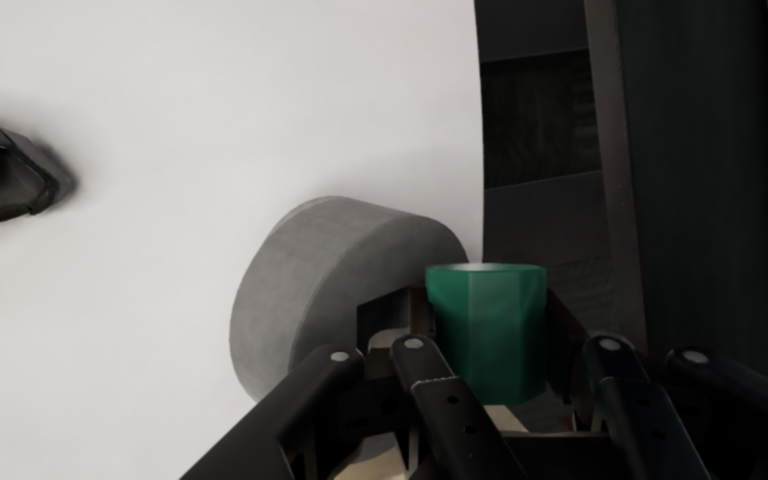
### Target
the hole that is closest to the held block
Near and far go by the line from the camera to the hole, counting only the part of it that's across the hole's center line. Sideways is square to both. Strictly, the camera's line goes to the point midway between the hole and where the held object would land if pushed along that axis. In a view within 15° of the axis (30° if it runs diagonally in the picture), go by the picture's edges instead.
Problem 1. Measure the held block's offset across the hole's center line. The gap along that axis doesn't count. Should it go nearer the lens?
Yes
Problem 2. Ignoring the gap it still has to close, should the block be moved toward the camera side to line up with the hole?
Yes
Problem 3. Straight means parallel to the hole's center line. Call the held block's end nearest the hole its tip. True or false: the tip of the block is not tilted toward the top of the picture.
True
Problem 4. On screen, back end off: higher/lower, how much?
Higher, 11.5°
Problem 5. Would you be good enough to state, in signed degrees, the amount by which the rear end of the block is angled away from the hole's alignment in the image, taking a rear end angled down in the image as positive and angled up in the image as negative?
-11.5°
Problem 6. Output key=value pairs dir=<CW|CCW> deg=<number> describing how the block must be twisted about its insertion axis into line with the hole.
dir=CCW deg=11.6
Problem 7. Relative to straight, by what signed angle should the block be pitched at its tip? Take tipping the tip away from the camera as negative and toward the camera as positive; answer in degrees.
+6.5°
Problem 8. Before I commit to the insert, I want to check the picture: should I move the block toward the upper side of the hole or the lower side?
Move it toward the lower side in the picture.
